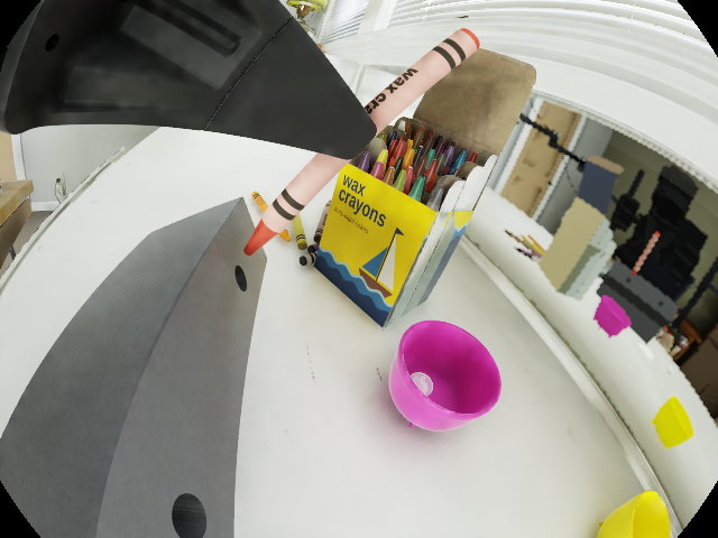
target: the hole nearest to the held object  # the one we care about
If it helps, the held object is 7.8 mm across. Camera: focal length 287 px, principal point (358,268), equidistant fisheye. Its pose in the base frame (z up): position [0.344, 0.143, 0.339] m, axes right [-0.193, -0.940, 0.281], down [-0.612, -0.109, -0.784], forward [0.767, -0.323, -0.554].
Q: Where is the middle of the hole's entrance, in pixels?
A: (241,278)
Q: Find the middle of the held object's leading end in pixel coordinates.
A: (247,252)
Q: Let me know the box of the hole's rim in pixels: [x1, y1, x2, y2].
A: [234, 265, 246, 291]
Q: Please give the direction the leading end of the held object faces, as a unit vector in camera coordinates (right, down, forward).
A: [-0.71, 0.63, 0.31]
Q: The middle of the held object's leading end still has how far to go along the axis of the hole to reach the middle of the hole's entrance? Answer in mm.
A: 6 mm
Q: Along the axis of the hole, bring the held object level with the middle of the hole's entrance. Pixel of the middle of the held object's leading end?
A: (230,258)
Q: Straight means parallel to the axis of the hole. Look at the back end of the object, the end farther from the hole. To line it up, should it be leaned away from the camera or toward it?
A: Away
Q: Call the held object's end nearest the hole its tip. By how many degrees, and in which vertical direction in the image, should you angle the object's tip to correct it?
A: 27° up
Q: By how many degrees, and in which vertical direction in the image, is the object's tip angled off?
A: 27° down
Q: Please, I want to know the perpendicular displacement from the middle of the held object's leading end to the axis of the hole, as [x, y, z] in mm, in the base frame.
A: [-0.3, -3.9, -7.5]
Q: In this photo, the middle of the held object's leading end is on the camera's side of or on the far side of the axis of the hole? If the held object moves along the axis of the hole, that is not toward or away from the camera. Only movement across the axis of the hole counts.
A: Camera's side
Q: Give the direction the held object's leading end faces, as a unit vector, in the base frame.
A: [-0.01, 0.50, -0.87]
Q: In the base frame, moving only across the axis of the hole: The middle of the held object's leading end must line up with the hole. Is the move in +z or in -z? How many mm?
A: 8 mm -z
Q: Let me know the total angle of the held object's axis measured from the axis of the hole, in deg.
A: 33
